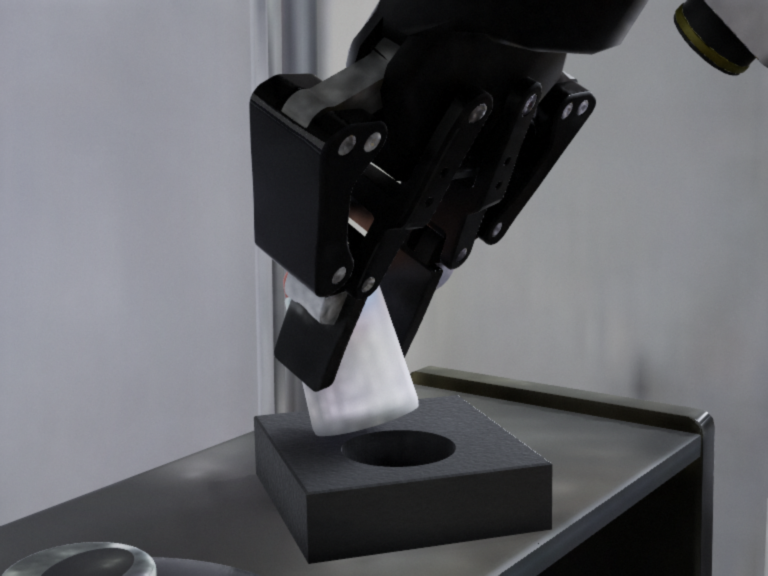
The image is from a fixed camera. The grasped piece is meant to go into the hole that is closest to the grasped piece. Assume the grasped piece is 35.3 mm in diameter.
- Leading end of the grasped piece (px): (367, 420)
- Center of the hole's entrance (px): (398, 447)
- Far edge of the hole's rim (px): (397, 430)
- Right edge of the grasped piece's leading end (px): (419, 406)
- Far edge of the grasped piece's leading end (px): (369, 412)
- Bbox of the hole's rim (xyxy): [341, 430, 456, 466]
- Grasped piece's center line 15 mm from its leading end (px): (354, 376)
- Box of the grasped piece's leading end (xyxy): [315, 404, 419, 437]
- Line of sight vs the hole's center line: 72°
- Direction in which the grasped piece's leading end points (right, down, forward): [0.27, 0.96, 0.04]
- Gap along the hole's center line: 6.4 mm
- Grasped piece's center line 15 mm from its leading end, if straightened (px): (366, 375)
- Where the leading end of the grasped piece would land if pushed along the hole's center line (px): (367, 439)
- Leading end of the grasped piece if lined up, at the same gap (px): (398, 428)
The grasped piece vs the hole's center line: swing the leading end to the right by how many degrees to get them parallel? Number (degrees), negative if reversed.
-14
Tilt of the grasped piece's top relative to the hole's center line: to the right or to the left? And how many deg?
Left, 14°
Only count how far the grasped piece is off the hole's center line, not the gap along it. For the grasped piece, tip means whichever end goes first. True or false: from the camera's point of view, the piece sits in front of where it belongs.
False
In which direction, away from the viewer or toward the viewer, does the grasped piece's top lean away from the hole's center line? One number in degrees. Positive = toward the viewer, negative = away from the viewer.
-8
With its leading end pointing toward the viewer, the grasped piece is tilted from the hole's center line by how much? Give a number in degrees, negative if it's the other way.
+8
